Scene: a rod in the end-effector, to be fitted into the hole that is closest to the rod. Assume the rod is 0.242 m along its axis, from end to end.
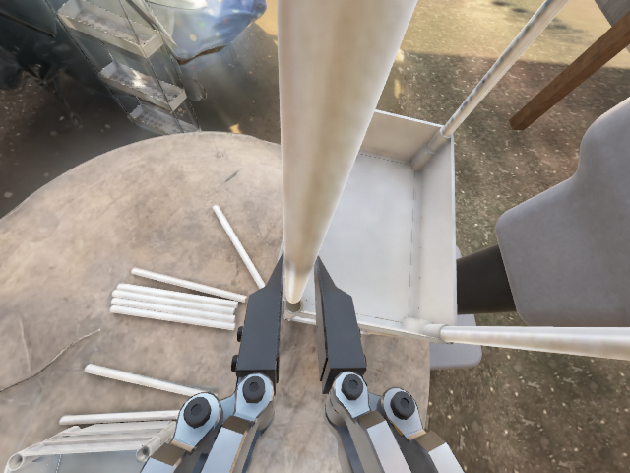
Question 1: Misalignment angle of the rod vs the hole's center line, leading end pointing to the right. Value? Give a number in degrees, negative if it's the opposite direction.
1
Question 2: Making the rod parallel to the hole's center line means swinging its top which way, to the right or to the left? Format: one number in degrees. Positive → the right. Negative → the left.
1
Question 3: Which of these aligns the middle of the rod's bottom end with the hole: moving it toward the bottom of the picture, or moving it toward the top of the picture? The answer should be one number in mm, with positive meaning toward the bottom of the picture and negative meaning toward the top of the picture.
7.5
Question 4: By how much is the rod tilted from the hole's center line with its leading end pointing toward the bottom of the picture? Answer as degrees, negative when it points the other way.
2
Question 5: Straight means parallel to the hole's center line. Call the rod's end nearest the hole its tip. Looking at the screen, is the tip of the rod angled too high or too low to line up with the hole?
Too low
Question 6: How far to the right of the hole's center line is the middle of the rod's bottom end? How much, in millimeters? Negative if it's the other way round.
-0.8
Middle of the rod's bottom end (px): (293, 295)
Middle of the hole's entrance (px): (294, 304)
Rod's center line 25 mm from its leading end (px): (294, 291)
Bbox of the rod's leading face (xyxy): [285, 287, 301, 303]
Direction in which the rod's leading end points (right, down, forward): [-0.10, 0.36, 0.93]
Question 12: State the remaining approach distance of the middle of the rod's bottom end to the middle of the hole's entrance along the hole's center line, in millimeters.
Can't tell exactly from nearly end-on: probably 2 to 28 mm. A side view would help.
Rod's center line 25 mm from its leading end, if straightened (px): (294, 292)
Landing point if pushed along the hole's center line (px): (293, 296)
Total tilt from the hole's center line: 2°
